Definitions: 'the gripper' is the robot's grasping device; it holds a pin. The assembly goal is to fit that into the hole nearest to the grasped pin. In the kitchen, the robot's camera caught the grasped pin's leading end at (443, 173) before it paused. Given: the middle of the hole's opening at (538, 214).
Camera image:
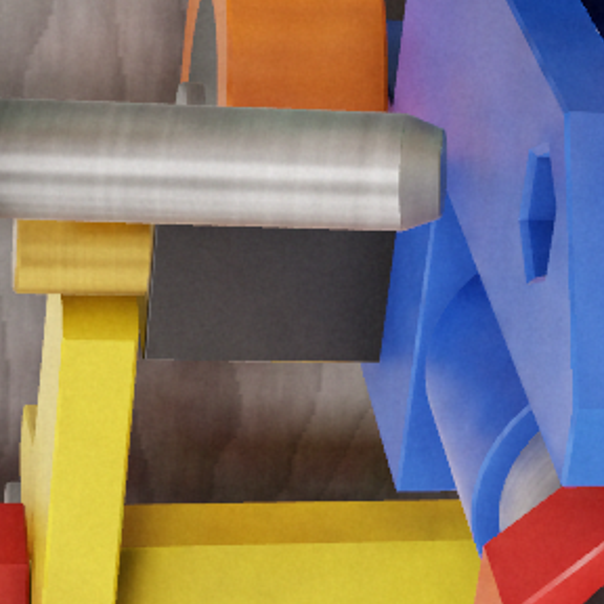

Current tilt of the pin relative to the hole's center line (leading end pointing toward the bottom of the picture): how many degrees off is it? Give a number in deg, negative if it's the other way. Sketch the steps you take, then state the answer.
Leading end at (443, 173)
20 mm back along its center line: (134, 162)
If it were straight, that would be at (129, 157)
The difference has a component of 4.1 px toward the bottom of the picture
At about 15.26 px/mm, that's 4.1 / 15.26 = 0.3 mm
Its back end leans asin(0.3 / 20) = 1° that way, so its leading end points toward the top of the picture
Answer: -1
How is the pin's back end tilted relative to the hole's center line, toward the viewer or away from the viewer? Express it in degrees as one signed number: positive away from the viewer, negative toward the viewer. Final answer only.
16
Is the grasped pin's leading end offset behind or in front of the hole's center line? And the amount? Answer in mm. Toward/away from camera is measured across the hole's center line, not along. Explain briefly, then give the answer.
Leading end at (443, 173), hole at (538, 214)
Gap along the axis ≈ 6.0 mm
Pushed straight in, it lands at (531, 177)
Its miss has a component of 8.3 px away from the viewer
Scale that way ≈ 3.35 px/mm
Offset = 8.3 / 3.35 = 2.5 mm
Answer: 2.5 mm behind
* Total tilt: 16 deg
